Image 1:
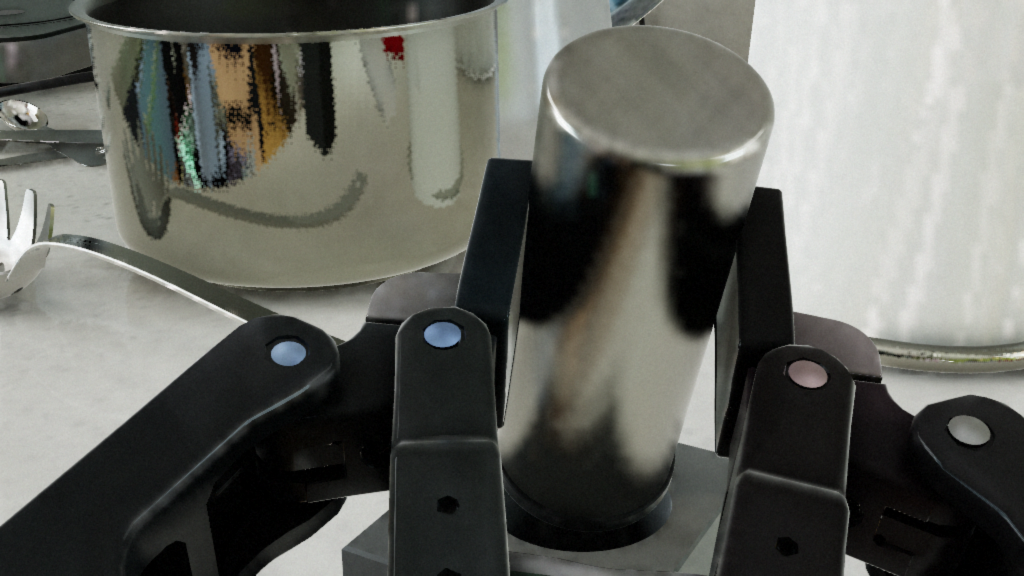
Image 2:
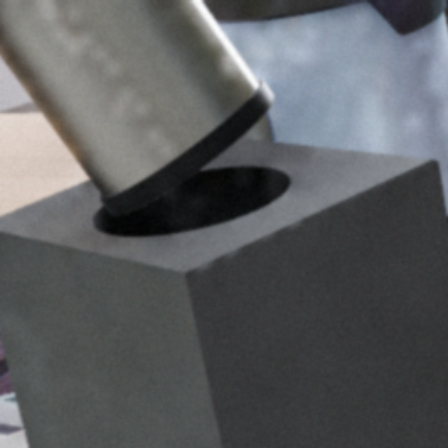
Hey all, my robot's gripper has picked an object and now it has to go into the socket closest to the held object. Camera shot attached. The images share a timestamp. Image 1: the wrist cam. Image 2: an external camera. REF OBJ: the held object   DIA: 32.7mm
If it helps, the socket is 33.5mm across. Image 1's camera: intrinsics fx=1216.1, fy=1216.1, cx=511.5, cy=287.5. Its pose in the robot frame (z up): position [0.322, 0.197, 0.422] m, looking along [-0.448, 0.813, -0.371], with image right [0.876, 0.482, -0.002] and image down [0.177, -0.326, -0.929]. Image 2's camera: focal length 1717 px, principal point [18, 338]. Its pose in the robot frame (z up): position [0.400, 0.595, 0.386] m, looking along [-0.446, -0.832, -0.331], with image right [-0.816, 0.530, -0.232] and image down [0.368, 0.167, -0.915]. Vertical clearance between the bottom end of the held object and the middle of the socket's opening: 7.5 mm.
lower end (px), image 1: [582, 455]
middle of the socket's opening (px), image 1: [578, 498]
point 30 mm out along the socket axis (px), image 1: [581, 347]
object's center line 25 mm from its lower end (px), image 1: [601, 365]
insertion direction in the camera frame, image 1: [0.00, 0.93, 0.37]
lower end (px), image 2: [192, 157]
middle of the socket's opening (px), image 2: [190, 200]
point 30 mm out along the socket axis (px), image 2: [153, 23]
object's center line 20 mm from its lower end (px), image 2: [121, 57]
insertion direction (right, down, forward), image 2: [0.23, 0.91, 0.33]
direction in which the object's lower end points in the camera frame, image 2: [0.60, 0.79, 0.17]
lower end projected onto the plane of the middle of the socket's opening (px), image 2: [201, 200]
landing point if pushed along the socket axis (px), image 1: [581, 491]
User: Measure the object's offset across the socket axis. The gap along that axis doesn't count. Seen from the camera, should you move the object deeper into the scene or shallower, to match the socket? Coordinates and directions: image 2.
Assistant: Deeper
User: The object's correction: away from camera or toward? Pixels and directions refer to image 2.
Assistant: Away from the camera.
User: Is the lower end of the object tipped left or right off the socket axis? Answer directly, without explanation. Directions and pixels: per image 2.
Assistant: right
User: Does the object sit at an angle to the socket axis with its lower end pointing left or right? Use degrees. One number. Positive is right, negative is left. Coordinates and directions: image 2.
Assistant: 24
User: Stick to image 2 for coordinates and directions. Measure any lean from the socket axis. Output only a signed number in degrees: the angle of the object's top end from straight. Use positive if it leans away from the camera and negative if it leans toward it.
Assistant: 6
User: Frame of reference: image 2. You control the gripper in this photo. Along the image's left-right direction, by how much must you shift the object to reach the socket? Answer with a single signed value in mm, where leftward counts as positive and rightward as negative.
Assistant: +1.8 mm
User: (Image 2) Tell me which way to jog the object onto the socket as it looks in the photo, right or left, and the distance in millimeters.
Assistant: Left, 1.8 millimeters
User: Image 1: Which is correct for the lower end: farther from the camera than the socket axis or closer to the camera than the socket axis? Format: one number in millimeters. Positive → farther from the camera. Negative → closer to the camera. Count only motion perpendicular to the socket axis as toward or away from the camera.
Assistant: 2.4
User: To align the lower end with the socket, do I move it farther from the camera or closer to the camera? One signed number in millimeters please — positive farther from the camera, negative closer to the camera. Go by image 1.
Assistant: -2.4
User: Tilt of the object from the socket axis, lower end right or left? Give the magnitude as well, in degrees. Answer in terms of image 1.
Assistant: 7° left
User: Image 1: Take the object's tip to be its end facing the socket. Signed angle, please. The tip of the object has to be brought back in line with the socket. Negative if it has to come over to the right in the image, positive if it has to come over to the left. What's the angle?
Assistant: -7°
